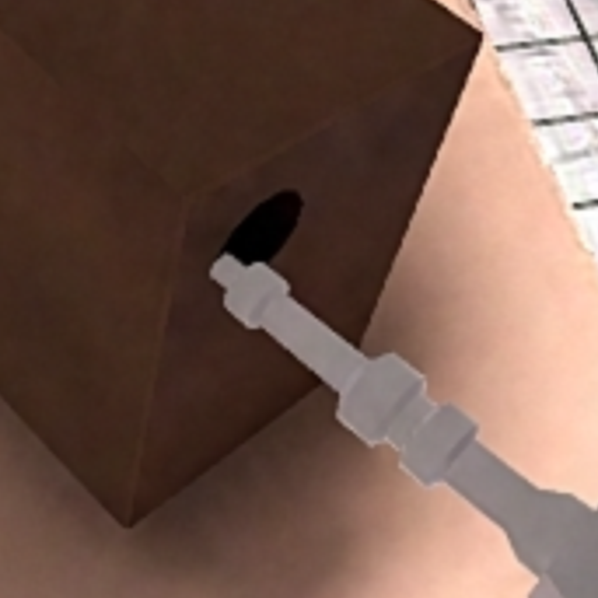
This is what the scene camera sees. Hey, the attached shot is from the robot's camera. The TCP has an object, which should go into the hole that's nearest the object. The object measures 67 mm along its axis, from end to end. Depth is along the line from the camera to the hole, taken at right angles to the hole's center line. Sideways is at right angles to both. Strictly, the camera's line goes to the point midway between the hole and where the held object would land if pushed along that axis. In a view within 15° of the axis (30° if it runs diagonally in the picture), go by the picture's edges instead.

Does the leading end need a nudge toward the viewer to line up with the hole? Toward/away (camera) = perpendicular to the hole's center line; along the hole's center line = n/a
No
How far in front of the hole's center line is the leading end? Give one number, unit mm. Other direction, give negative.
6.1
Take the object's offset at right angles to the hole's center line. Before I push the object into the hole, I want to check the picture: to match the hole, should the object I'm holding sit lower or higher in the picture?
higher
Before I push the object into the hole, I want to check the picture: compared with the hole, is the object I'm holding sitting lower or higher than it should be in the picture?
lower
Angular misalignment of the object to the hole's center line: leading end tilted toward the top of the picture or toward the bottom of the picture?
Down
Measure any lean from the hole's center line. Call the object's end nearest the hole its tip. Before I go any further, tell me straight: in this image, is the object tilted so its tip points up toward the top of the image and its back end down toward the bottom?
No
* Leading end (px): (220, 265)
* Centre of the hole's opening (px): (258, 240)
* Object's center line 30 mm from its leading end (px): (538, 523)
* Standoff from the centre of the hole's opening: 1.6 mm
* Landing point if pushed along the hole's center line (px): (206, 252)
